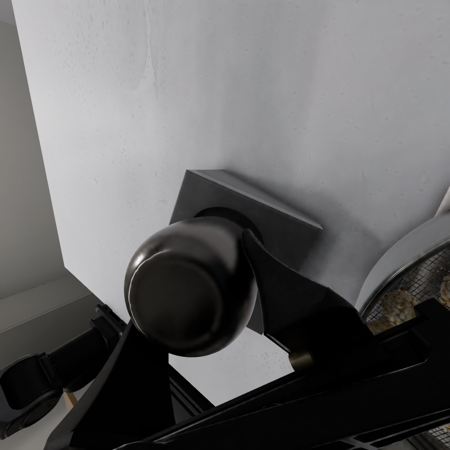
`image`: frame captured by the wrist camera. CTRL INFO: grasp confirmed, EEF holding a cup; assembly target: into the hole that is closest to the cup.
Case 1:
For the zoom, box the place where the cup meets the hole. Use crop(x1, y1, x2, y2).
crop(140, 140, 360, 360)
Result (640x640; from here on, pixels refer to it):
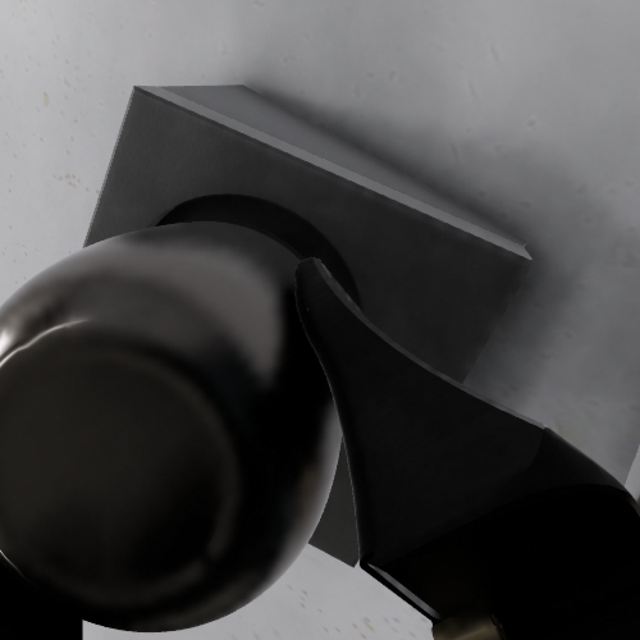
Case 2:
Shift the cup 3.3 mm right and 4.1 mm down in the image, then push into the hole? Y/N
No. That move goes the wrong way. Swing the cup's rear end 4° left and 5° down in the image, pivoting on its leading end. Shift the cup 3.3 mm right and 4.1 mm up in the image. Then push it straight in.
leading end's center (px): (215, 342)
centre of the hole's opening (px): (232, 322)
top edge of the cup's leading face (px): (216, 217)
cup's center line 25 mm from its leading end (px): (190, 374)
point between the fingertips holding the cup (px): (174, 378)
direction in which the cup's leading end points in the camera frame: [0.19, -0.15, 0.97]
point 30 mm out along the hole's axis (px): (197, 365)
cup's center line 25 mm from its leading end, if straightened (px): (183, 382)
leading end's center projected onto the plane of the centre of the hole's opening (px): (221, 334)
